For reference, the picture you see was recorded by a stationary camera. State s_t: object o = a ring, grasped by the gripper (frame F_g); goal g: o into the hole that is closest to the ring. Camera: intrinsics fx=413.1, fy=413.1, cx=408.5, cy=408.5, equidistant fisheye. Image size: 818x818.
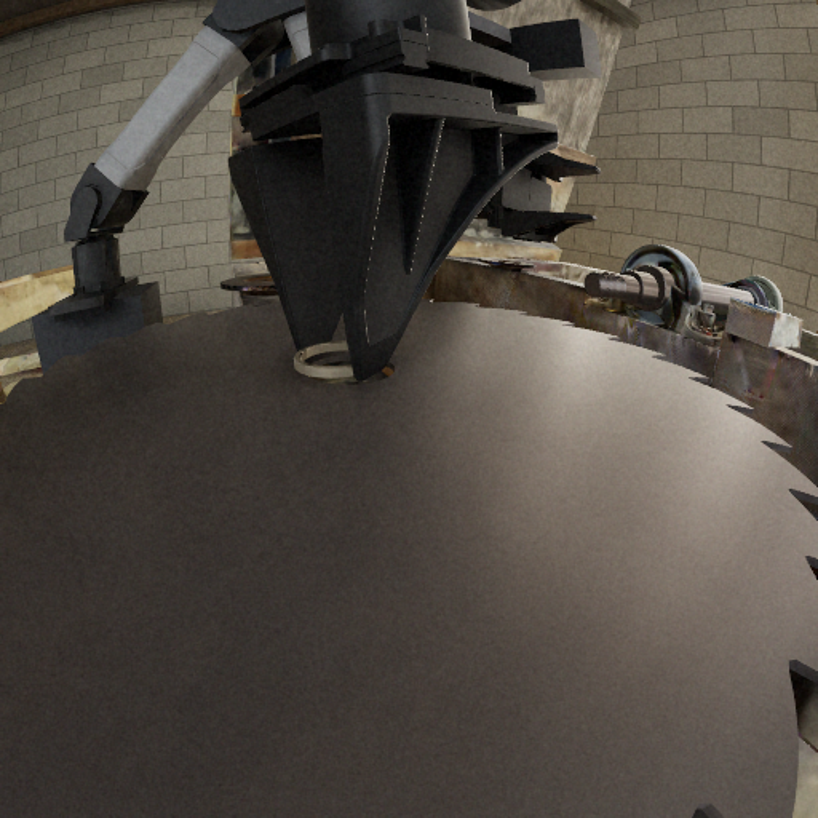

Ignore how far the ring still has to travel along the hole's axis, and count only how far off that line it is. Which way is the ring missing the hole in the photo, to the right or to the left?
It's missing it to the left.
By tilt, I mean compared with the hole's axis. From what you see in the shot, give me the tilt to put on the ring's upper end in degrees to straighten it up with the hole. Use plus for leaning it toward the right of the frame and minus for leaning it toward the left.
2°
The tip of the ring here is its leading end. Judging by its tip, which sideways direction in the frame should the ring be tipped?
Left
